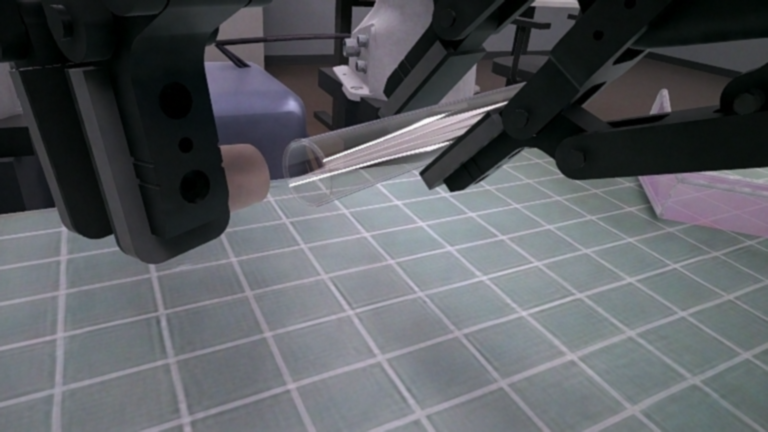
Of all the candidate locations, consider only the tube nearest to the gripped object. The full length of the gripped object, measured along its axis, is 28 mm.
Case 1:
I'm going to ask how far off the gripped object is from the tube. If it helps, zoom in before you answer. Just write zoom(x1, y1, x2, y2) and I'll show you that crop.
zoom(210, 70, 350, 210)
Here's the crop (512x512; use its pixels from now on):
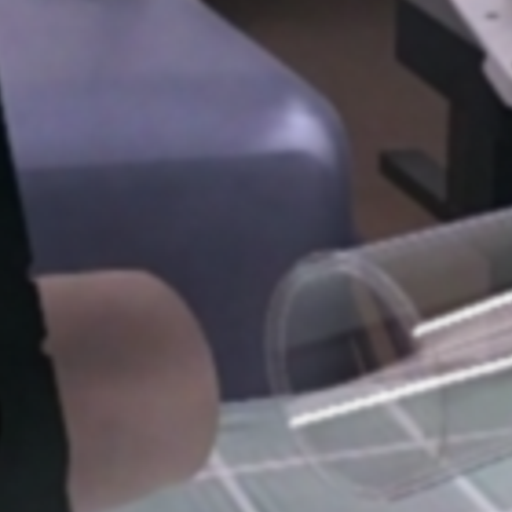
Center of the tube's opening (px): [346, 383]
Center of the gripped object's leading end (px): [156, 377]
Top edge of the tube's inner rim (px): [311, 273]
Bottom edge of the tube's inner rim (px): [381, 490]
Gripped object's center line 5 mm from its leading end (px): [95, 391]
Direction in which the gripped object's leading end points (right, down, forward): [0.66, -0.25, 0.71]
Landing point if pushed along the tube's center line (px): [300, 335]
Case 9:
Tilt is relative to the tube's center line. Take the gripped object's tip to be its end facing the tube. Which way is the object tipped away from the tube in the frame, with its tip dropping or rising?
dropping
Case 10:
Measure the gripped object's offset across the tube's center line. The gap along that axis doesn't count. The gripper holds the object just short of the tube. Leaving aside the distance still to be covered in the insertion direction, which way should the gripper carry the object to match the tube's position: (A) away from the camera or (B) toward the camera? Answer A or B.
B
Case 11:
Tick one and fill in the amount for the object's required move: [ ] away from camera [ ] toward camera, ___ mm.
Toward camera, 3.7 mm
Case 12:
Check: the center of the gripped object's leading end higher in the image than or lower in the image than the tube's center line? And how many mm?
4.4 mm higher
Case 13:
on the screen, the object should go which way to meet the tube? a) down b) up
a
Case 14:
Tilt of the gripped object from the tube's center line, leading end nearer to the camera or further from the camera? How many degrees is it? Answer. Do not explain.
1.1° further
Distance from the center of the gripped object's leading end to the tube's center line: 5.7 mm
